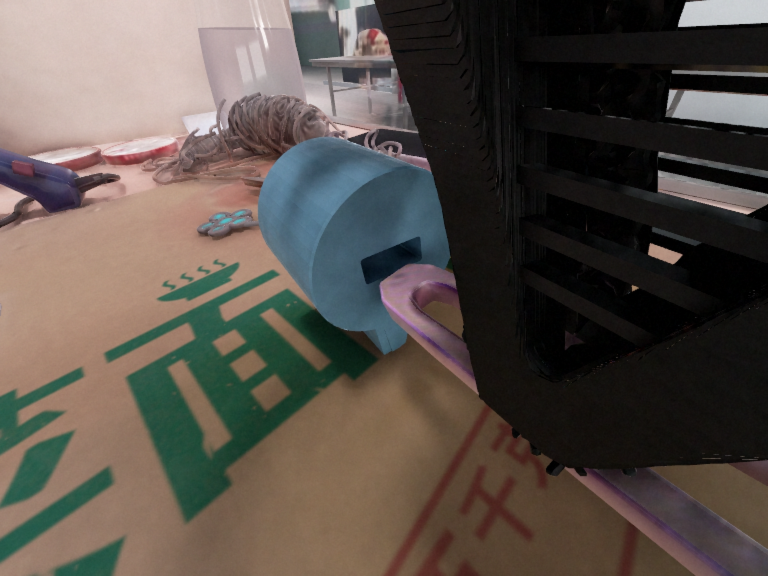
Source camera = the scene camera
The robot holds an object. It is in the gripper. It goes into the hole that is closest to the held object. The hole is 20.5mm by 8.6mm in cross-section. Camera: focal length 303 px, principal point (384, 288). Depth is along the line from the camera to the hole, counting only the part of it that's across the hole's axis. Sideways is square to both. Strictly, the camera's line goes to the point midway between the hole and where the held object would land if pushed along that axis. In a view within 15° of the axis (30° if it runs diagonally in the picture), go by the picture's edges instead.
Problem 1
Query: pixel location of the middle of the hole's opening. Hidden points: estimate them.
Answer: (393, 259)
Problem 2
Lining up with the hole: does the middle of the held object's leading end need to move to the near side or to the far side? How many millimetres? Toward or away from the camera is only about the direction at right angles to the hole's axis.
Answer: 3 mm to the near side
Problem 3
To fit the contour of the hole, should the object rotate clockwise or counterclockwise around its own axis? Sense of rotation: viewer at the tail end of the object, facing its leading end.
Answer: clockwise
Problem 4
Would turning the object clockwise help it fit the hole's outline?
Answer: Yes.
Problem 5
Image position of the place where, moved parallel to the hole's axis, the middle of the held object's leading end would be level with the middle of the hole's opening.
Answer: (389, 275)
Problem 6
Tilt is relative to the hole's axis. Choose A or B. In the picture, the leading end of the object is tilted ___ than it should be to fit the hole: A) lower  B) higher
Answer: A
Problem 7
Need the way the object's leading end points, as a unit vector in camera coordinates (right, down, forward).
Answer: [-0.59, -0.40, 0.70]
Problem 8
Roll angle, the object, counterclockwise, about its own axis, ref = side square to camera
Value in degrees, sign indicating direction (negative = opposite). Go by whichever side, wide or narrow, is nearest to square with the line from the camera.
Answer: -30
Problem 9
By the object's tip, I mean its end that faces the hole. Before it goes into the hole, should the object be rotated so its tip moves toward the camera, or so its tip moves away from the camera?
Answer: It should be rotated so its tip moves toward the camera.
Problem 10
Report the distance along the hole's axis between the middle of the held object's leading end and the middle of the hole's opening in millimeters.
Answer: 4 mm
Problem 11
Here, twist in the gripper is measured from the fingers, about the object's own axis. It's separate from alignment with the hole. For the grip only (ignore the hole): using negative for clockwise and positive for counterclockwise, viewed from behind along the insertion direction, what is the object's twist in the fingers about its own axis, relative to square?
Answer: 20°
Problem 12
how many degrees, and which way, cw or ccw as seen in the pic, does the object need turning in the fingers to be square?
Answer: 20° cw
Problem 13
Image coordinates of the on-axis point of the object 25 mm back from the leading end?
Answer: (469, 327)
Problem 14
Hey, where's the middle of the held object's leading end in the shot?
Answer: (397, 282)
